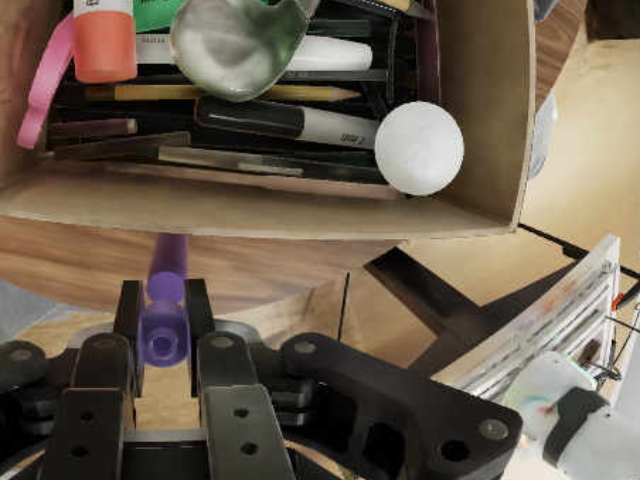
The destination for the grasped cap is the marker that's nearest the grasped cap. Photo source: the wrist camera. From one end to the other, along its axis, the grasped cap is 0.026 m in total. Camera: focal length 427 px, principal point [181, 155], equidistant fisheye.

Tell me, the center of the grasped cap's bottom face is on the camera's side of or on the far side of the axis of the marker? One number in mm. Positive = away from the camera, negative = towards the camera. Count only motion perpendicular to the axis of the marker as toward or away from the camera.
2.4

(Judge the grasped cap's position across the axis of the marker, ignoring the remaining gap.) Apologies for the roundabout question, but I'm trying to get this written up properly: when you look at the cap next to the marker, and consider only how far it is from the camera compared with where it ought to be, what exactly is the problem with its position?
It's too far from the camera

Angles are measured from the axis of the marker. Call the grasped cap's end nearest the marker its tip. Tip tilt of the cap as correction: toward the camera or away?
As correction, the tip should be tilted 11.4° toward the camera.

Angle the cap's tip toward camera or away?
toward
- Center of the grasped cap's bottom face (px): [164, 320]
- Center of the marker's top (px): [166, 289]
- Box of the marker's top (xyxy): [146, 271, 186, 307]
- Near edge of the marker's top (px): [167, 271]
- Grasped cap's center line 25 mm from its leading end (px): [163, 344]
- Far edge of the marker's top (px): [165, 307]
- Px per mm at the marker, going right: 2.6
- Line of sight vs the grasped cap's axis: 17.0 degrees
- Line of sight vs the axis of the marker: 24.2 degrees
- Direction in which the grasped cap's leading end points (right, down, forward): [-0.02, 0.09, 1.00]
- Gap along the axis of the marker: 21.2 mm
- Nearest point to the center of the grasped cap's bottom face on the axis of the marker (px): [164, 314]
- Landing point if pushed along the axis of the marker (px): [165, 295]
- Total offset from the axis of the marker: 2.4 mm
